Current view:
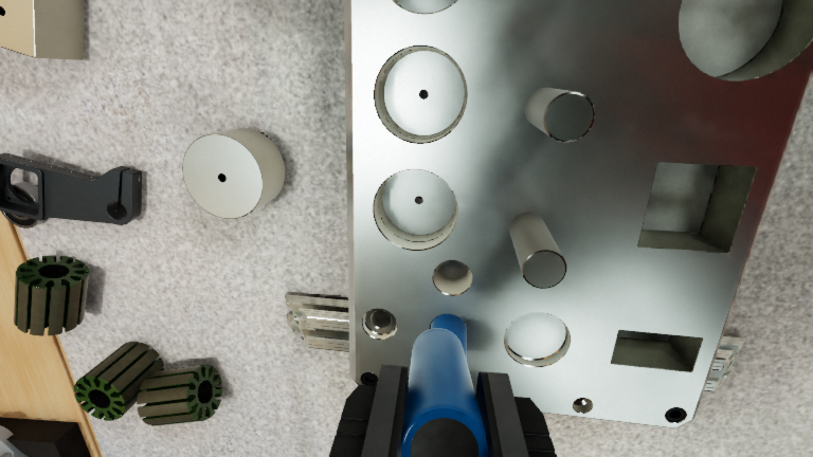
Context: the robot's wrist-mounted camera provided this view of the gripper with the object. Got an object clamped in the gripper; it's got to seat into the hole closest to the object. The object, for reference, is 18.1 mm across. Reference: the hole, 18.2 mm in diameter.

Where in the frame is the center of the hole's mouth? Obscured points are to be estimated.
(452, 278)
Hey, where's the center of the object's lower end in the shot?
(437, 352)
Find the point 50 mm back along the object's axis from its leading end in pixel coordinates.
(442, 419)
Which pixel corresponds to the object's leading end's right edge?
(463, 355)
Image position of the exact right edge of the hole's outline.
(471, 279)
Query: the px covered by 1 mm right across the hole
2.1
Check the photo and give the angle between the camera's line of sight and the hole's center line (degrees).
26°
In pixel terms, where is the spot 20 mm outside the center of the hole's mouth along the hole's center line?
(450, 298)
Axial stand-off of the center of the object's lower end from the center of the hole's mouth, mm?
60 mm
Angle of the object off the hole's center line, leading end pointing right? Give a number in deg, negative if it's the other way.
-3
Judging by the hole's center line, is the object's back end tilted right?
Yes
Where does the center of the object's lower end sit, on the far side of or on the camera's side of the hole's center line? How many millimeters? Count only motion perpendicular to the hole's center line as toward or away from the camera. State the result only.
0 mm
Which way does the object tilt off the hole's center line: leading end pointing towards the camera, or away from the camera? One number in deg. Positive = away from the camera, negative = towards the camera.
19
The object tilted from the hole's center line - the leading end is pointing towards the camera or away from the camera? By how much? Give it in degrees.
Away, 19°
